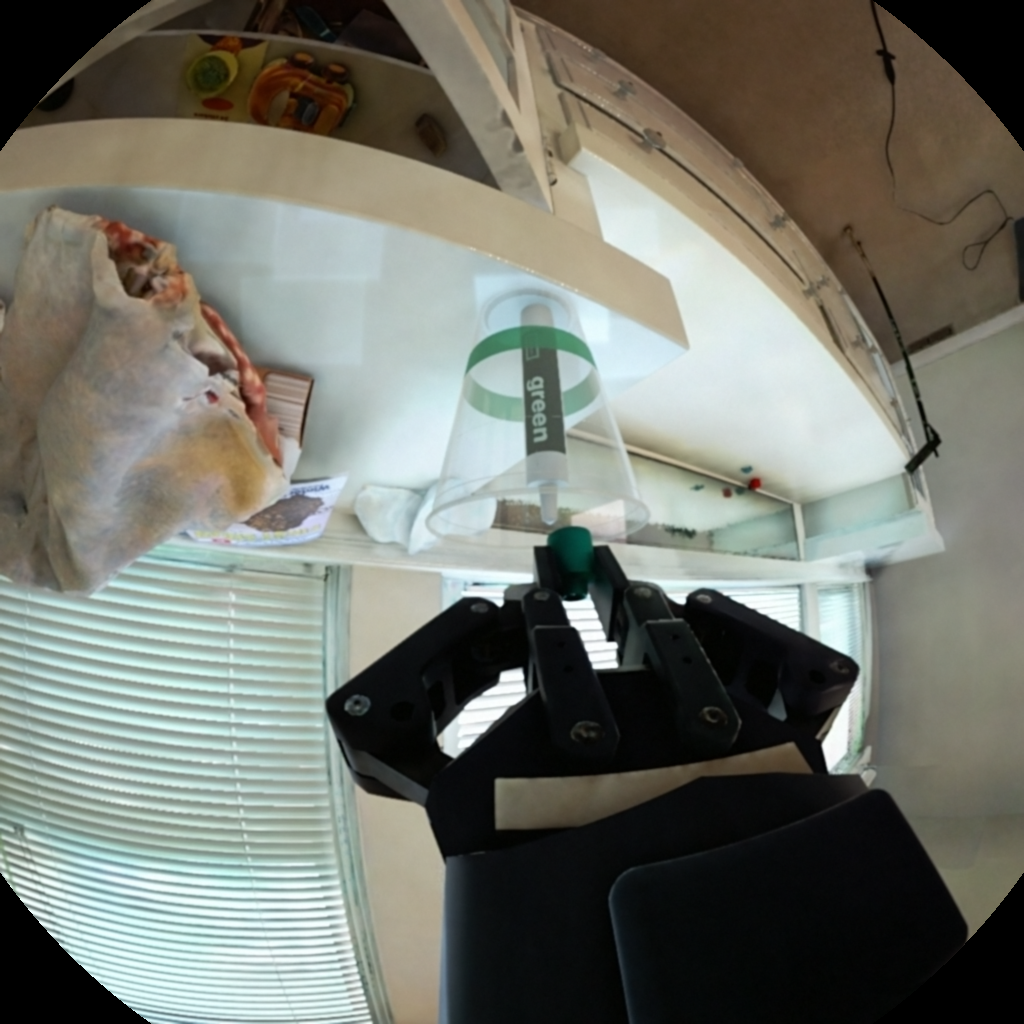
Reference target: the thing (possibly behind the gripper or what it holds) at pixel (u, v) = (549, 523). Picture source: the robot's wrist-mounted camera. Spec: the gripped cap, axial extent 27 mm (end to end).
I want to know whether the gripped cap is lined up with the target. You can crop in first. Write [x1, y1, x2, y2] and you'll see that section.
[510, 480, 620, 590]
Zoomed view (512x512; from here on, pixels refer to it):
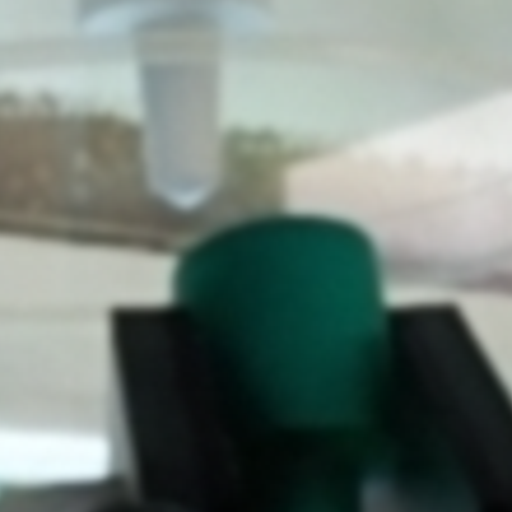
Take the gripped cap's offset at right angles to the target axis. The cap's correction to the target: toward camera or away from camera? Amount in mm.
Toward camera, 4.5 mm.
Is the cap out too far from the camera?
Yes
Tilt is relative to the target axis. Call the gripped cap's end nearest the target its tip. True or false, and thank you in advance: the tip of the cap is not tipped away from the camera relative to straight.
False
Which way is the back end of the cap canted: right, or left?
It's canted right.
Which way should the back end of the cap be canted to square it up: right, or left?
It should be canted left.
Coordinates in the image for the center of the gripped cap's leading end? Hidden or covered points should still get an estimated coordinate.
x=272, y=260
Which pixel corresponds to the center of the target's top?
x=185, y=201
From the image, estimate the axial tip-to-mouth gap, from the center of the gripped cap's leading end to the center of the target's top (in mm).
4.6 mm
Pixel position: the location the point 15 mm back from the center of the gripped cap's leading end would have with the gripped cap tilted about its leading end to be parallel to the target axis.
x=281, y=431
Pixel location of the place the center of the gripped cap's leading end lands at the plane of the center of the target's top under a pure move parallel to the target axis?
x=269, y=209
